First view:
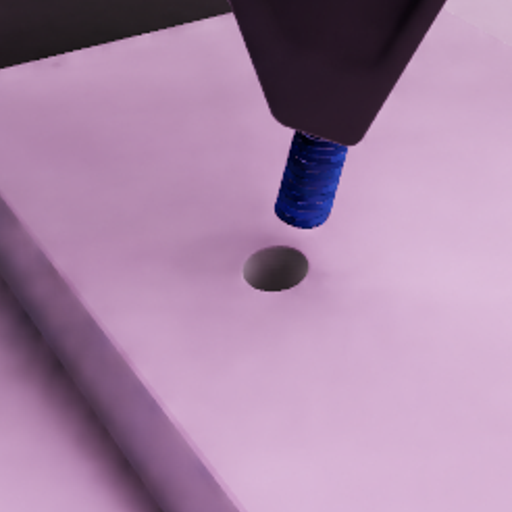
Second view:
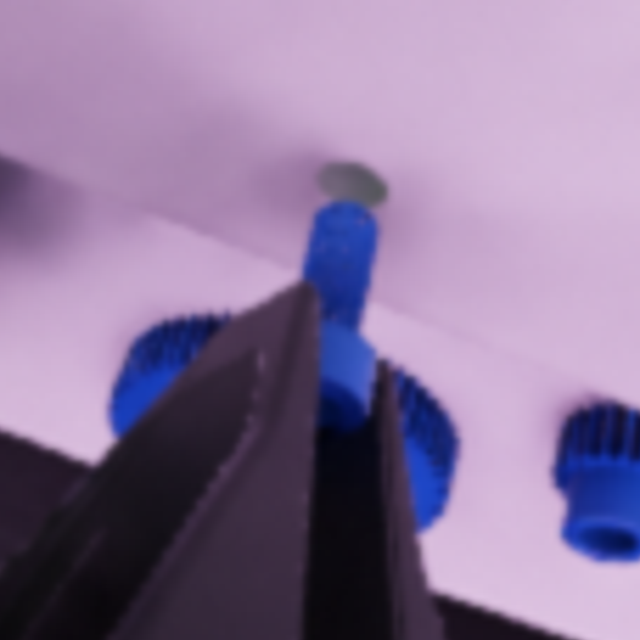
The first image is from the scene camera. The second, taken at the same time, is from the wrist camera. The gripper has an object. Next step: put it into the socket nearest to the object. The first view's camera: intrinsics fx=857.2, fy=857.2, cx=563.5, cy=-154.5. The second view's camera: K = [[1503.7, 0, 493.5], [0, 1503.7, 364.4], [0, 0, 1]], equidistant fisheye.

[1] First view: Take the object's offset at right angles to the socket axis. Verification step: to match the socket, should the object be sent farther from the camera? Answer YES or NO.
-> NO
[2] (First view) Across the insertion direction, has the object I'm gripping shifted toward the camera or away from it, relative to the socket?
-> It has shifted away from the camera.
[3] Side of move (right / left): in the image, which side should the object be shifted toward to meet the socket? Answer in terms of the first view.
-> Left
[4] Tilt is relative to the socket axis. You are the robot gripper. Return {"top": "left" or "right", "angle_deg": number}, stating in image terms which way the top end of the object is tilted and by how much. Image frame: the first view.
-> {"top": "right", "angle_deg": 8}
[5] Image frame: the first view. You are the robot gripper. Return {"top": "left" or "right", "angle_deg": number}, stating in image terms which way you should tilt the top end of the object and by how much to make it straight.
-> {"top": "left", "angle_deg": 8}
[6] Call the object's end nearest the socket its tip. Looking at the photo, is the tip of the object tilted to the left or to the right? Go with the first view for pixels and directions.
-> To the left.
